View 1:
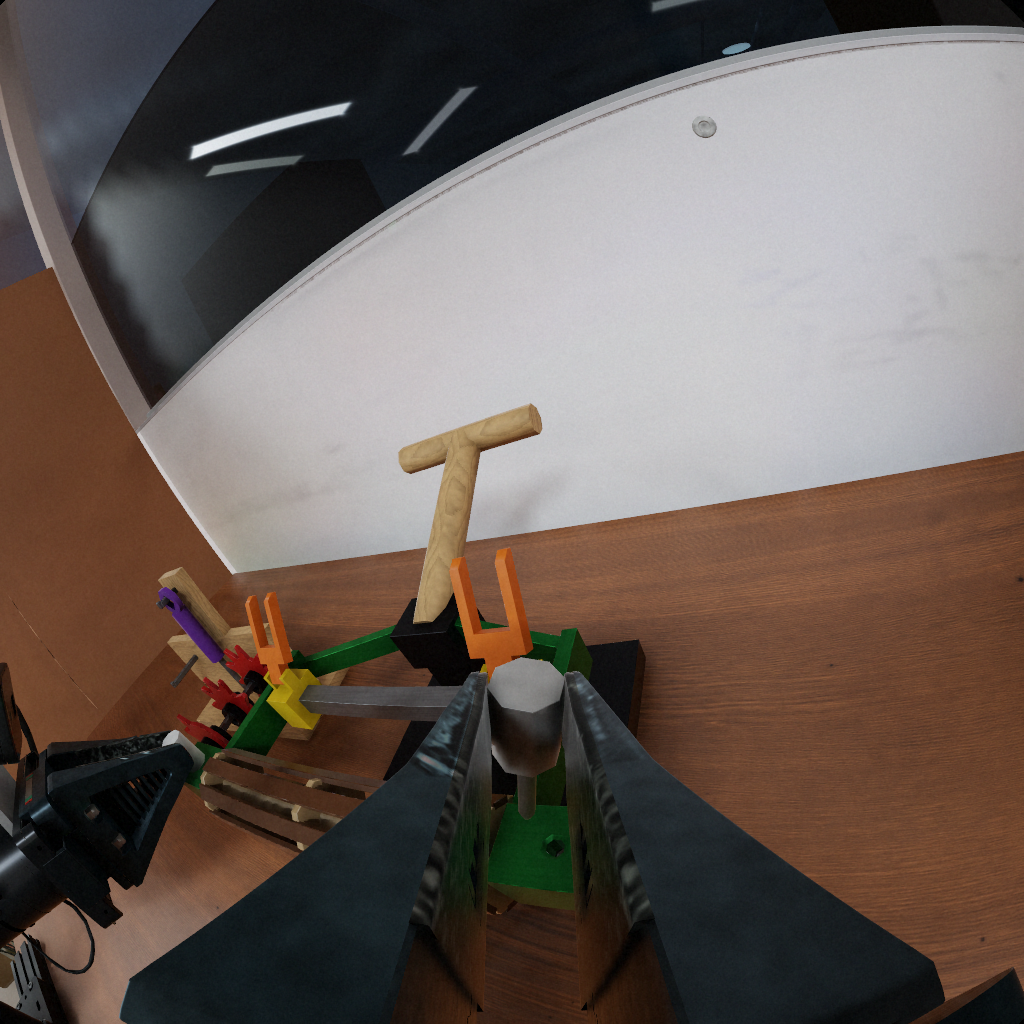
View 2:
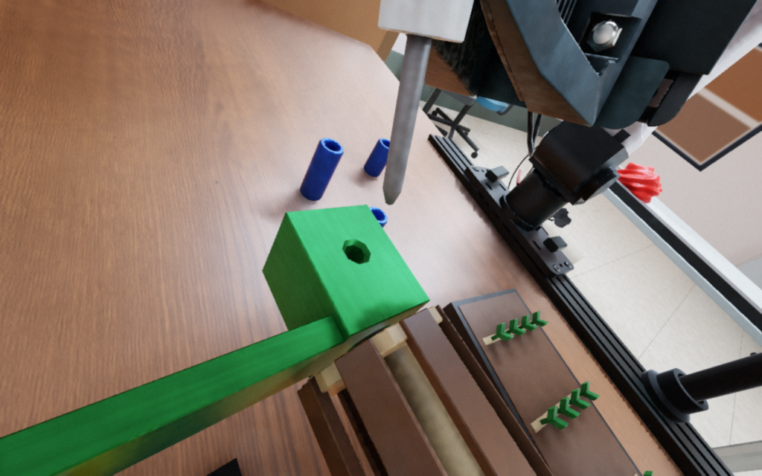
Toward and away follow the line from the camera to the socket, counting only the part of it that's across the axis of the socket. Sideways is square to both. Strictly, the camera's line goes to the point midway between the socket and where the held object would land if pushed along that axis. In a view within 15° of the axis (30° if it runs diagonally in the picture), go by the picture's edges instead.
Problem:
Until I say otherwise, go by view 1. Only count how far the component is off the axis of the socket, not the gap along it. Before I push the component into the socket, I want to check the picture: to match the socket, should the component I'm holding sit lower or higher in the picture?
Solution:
lower
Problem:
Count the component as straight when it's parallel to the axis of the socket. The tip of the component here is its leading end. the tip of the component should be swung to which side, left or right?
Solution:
right
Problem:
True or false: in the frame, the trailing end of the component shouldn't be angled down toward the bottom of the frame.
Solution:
False
